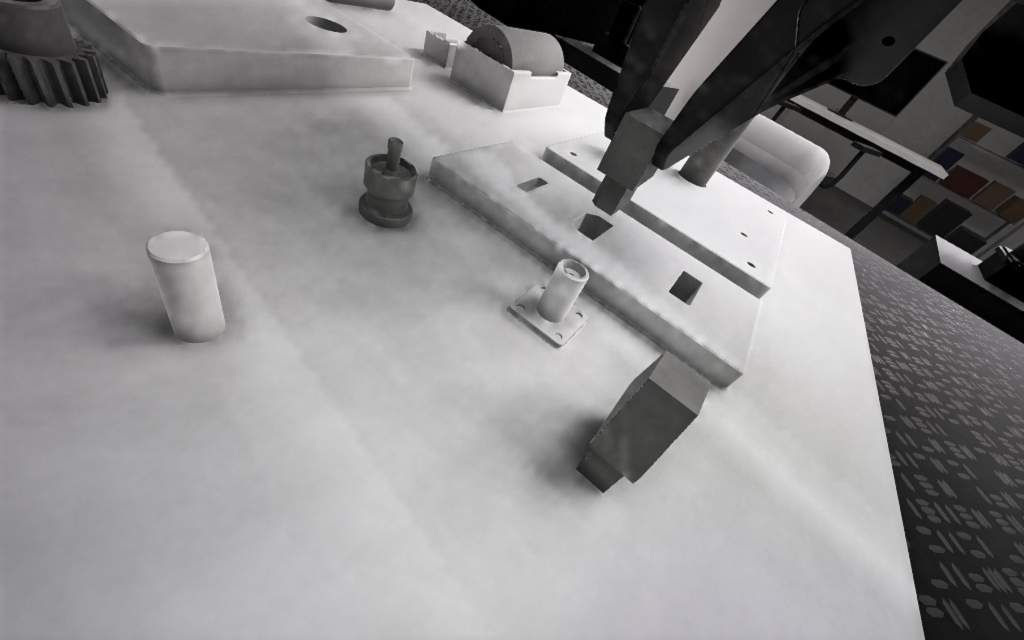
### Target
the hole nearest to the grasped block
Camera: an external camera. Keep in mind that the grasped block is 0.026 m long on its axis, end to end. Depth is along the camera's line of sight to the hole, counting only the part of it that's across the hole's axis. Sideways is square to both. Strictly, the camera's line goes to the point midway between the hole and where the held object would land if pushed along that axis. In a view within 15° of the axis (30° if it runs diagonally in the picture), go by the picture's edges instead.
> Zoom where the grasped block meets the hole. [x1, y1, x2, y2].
[500, 40, 740, 280]
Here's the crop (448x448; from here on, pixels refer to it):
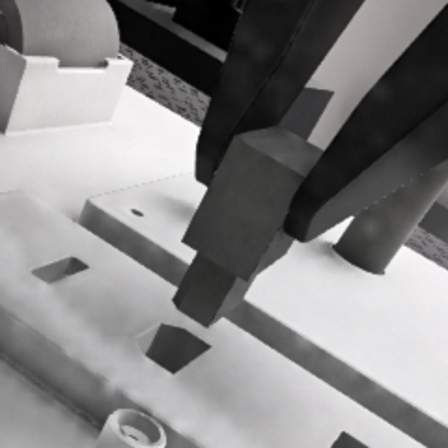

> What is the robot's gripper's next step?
Move the grasped block 1.6 mm left and 4.9 mm away from the camera. Then push it straight in.

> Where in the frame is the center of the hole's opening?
(171, 344)

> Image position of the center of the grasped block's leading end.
(205, 303)

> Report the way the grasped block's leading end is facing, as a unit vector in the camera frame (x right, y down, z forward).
[-0.32, 0.67, 0.67]

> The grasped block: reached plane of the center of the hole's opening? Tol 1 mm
No

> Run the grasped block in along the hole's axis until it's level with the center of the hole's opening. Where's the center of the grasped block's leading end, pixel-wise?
(173, 359)
